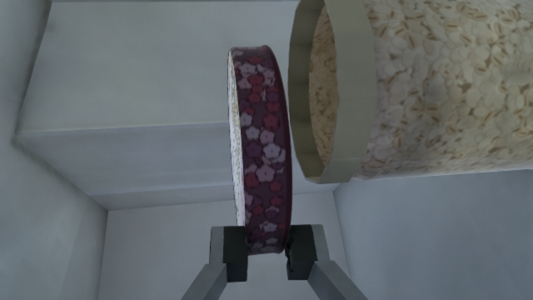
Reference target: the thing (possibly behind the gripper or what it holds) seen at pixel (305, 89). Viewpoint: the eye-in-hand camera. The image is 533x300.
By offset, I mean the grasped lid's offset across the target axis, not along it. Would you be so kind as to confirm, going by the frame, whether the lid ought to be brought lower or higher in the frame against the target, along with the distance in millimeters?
Higher, 29.3 mm

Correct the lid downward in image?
No

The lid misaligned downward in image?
Yes

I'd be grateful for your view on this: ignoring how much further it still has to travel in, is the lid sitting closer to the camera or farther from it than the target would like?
farther

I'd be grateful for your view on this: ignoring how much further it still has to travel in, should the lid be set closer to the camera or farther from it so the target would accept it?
closer
